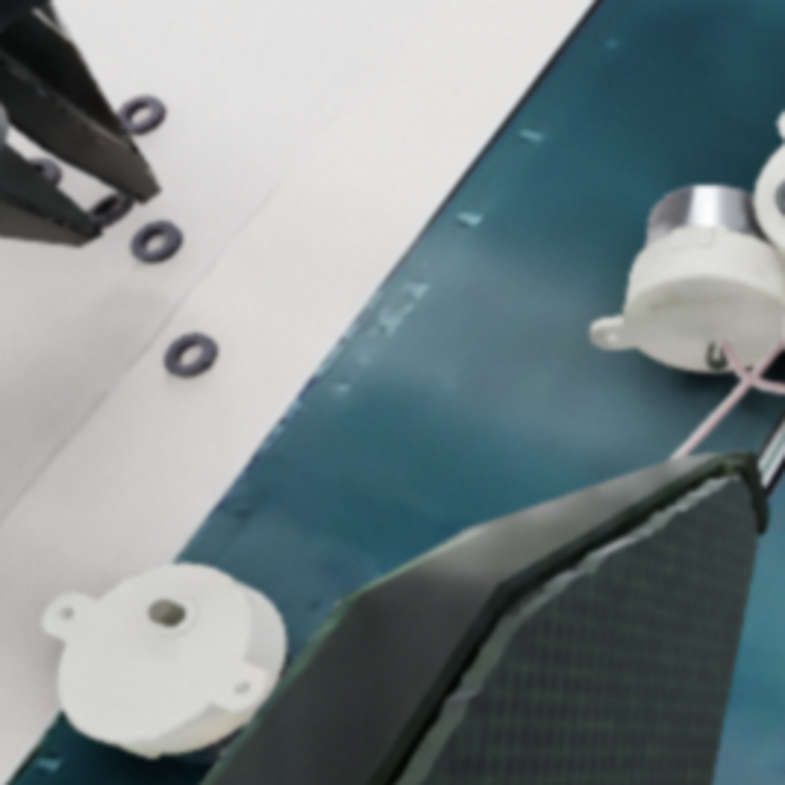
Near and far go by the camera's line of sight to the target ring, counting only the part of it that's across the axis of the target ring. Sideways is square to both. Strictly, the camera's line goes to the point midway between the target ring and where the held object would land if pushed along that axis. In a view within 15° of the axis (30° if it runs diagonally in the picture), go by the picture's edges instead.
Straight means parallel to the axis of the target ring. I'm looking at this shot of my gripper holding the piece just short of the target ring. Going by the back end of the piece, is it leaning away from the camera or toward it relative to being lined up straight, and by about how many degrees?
Away from the camera, 23.6°
